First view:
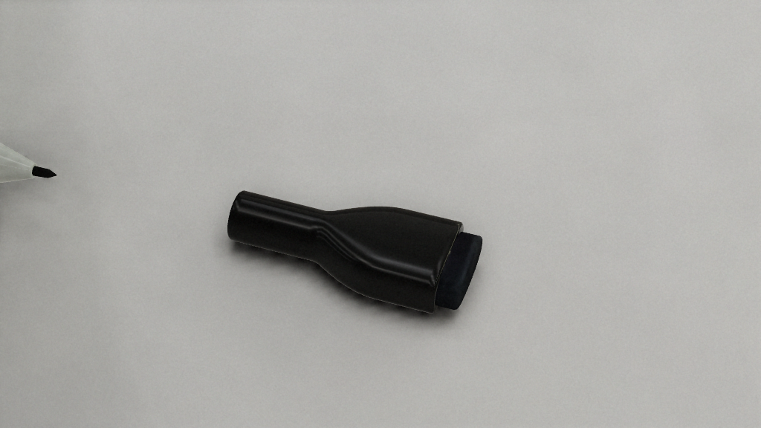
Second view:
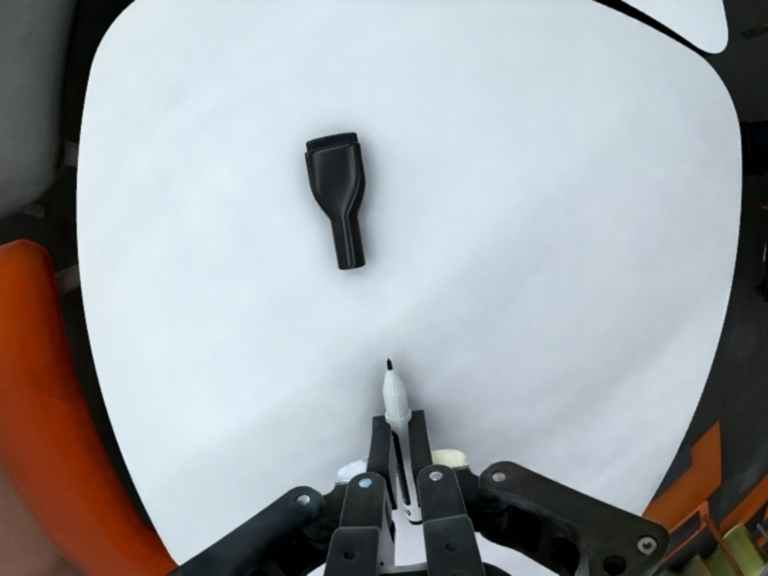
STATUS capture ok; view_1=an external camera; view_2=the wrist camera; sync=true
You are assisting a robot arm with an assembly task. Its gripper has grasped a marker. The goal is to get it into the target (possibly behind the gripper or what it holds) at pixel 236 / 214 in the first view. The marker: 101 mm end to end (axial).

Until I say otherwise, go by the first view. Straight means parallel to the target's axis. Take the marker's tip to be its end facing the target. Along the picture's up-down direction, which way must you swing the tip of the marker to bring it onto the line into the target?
Downward
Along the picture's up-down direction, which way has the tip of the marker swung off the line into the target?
Upward
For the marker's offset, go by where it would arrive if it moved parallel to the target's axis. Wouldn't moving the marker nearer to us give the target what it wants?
No
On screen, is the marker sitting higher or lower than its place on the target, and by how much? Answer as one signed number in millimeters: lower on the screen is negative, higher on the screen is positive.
-1 mm
